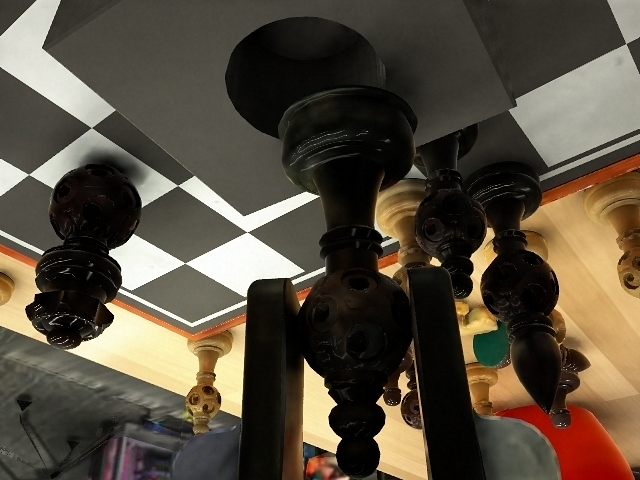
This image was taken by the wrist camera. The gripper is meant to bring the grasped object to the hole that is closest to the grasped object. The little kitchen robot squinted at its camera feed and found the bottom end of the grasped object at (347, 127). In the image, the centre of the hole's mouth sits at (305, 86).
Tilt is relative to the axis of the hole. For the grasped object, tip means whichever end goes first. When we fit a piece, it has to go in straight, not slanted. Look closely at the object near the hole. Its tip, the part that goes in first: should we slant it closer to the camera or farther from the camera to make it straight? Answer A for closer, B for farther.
B
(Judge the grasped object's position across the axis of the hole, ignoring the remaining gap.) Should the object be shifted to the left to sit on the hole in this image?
Yes
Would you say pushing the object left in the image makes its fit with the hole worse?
No
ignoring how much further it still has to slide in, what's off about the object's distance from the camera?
it's too far
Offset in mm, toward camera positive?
-1.1 mm
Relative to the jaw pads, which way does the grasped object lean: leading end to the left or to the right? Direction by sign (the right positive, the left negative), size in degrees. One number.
1
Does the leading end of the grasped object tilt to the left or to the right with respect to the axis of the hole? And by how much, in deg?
Left, 1°
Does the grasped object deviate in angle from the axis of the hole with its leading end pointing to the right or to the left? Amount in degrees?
Left, 1°
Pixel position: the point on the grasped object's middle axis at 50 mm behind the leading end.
(358, 366)
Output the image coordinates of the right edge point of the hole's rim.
(386, 84)
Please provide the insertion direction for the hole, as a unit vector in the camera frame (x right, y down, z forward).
[-0.01, -0.82, 0.57]
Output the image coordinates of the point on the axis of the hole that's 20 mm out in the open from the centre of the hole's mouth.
(305, 154)
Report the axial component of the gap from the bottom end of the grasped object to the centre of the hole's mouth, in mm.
11.6 mm
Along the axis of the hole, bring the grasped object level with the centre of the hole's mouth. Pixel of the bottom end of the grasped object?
(345, 89)
